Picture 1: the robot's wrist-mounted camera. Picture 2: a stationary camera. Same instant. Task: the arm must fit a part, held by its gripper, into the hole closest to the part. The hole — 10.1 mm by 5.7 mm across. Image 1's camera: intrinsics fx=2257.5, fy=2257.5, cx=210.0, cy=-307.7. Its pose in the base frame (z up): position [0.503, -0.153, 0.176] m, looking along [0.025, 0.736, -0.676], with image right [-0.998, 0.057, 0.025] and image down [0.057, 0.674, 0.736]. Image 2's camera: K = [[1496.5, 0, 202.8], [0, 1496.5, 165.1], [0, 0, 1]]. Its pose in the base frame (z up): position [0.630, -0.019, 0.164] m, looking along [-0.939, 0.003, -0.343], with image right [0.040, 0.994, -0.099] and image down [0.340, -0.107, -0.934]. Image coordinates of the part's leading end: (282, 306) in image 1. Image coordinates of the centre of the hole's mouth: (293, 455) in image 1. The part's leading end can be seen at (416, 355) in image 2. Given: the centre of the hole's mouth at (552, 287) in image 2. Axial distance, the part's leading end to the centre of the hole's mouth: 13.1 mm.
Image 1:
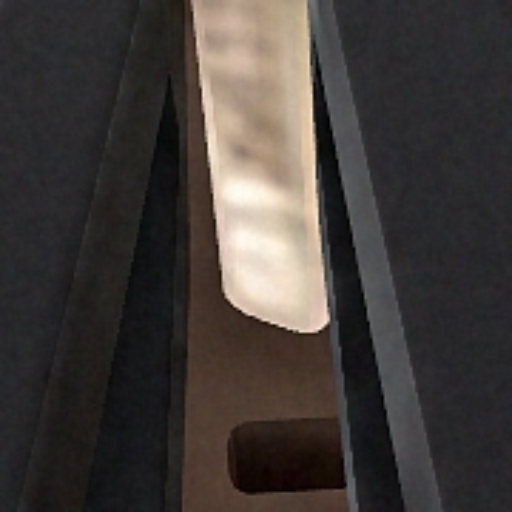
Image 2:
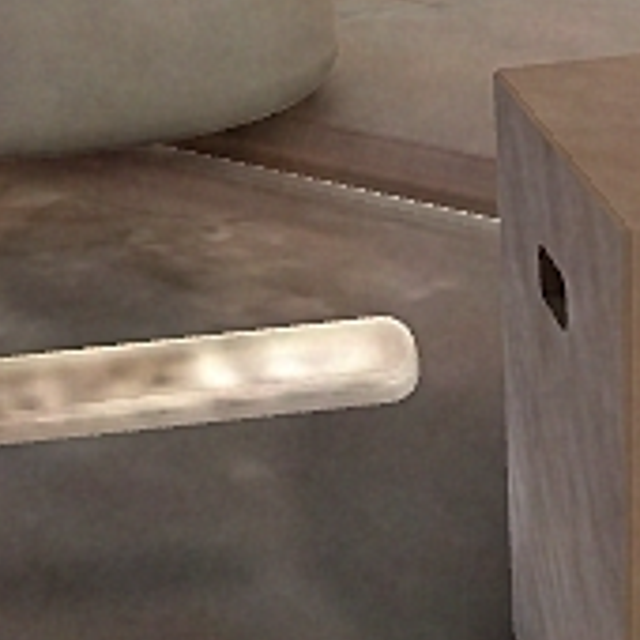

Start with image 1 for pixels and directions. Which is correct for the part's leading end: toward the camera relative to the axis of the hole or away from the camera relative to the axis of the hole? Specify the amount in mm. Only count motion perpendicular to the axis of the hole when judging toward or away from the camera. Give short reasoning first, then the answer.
Image 1: leading end at (282, 306), hole at (293, 455)
Image 2: leading end at (416, 355), hole at (552, 287)
Let g be the gap along the axis, d the offset away from image 1's camera, and s the offset to the right in image 1
s ≈ -0.1 mm
In image 1 it looks 10.3 mm out along the axis: 0.4 g + 0.91 d = 10.3
In image 2 it looks 13.2 mm out along the axis: 0.98 g + 0.09 d + 0.2 s = 13.2
Solving: g = 13.0 mm, d = 5.6 mm
Answer: away, 5.6 mm
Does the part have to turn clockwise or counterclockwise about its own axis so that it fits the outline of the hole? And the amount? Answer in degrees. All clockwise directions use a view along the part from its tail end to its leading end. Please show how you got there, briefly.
Across its leading end, its midline runs from (235, 291) to (330, 322)
Matched to the hole, that would run from (231, 309) to (332, 303)
So it's rolled about 23° clockwise
Answer: counterclockwise, 23 deg
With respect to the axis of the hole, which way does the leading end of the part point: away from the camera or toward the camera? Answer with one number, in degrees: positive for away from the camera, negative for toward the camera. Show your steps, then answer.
Leading end at (282, 306)
30 mm back along its center line: (265, 82)
If it were straight, that would be at (266, 83)
The difference has a component of 0.4 px away from the camera
At about 13.44 px/mm, that's 0.4 / 13.44 = 0.0 mm
Its tail end leans asin(0.0 / 30) = 0° that way
Answer: 0
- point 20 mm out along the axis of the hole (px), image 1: (285, 332)
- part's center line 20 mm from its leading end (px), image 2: (205, 378)
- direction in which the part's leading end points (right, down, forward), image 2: [0.99, -0.11, 0.00]
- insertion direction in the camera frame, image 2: [0.99, -0.11, 0.00]
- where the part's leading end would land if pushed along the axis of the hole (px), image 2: (554, 340)
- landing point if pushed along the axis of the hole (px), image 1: (288, 386)
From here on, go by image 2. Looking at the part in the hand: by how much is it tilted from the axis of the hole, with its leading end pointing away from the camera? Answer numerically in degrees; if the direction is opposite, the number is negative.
0
